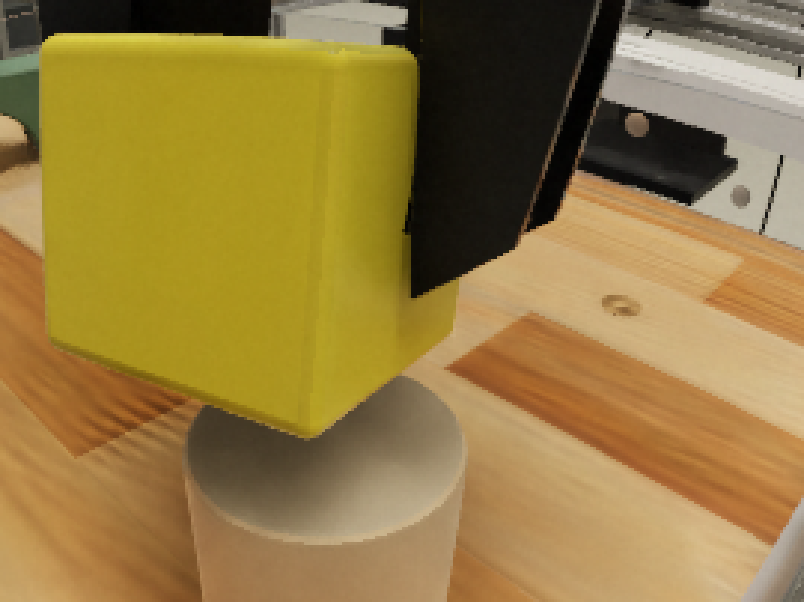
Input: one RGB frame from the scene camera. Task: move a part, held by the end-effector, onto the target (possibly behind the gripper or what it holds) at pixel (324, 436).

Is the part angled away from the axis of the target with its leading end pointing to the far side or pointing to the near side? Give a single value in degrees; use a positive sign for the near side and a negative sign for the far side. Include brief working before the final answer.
If it were straight, the part would be seen about 57° from end-on
It's seen about 68° from end-on
Its upper end leans 68 - 57 = 11° to the far side, so its leading end points to the near side
Final answer: 11

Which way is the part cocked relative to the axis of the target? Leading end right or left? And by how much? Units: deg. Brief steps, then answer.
Leading end at (259, 343)
20 mm back along its center line: (270, 135)
If it were straight, that would be at (245, 145)
The difference has a component of 24.0 px right
At about 11.48 px/mm, that's 24.0 / 11.48 = 2.1 mm
Its upper end leans asin(2.1 / 20) = 6° that way, so its leading end points left
Final answer: 6° left

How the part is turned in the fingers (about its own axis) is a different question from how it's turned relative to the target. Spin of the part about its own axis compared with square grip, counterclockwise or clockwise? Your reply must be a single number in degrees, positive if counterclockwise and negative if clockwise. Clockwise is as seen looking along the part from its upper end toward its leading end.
-5

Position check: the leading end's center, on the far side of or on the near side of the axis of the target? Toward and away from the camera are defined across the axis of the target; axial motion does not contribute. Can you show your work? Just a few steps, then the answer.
Leading end at (259, 343), target at (324, 436)
Gap along the axis ≈ 9.4 mm
Pushed straight on, it lands at (264, 420)
Its miss has a component of 18.2 px to the far side
Scale that way ≈ 6.17 px/mm
Offset = 18.2 / 6.17 = 2.9 mm
Final answer: far side

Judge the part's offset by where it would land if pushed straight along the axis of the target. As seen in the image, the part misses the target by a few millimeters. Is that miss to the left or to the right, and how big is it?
To the left, 5.9 mm
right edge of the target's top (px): (466, 428)
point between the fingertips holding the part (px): (308, 240)
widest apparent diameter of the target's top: 286 px
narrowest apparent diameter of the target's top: 184 px
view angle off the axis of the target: 51°
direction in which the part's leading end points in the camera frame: [-0.04, 0.93, 0.36]
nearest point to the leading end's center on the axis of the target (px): (322, 357)
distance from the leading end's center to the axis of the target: 6.6 mm
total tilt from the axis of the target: 12°
